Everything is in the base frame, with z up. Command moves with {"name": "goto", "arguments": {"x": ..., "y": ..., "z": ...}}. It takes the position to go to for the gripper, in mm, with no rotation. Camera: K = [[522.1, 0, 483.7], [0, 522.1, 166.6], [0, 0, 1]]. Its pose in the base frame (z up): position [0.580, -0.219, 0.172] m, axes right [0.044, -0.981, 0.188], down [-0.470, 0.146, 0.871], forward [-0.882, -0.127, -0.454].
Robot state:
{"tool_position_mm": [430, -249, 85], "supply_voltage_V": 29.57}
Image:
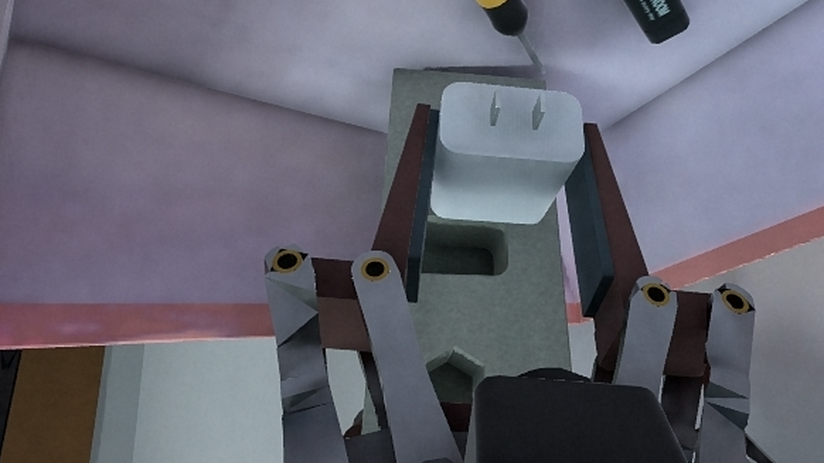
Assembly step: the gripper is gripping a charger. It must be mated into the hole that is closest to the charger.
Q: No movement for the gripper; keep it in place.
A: {"name": "goto", "arguments": {"x": 430, "y": -249, "z": 85}}
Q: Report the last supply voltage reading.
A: 29.57 V
